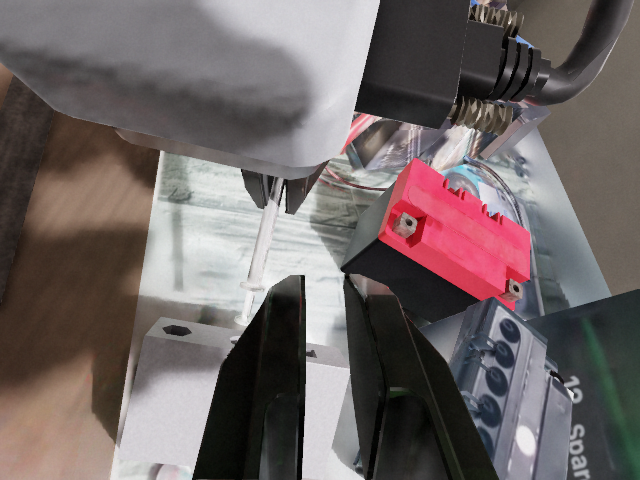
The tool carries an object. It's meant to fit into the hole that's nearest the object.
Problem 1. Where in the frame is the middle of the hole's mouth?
[243, 341]
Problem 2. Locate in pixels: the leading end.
[244, 322]
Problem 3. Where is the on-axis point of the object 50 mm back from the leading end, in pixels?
[268, 222]
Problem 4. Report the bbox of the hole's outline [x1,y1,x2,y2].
[229, 336, 258, 347]
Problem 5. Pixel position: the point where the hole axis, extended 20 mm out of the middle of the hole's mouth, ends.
[253, 302]
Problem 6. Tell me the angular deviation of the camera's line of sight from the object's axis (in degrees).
71°
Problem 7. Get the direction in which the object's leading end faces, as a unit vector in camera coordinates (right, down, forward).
[-0.24, 0.97, 0.07]
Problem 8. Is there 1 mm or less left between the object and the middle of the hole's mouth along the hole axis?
No
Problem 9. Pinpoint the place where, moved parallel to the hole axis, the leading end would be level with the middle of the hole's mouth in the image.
[240, 338]
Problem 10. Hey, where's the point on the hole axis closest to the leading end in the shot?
[247, 325]
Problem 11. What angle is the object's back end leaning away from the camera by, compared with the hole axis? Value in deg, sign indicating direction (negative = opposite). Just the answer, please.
-1
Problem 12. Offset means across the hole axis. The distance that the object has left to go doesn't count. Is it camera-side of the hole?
No.
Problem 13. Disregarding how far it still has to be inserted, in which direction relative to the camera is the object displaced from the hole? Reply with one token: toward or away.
away
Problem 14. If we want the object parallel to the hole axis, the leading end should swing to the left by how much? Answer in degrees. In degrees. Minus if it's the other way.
0
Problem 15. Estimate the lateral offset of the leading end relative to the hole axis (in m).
0.0039 m
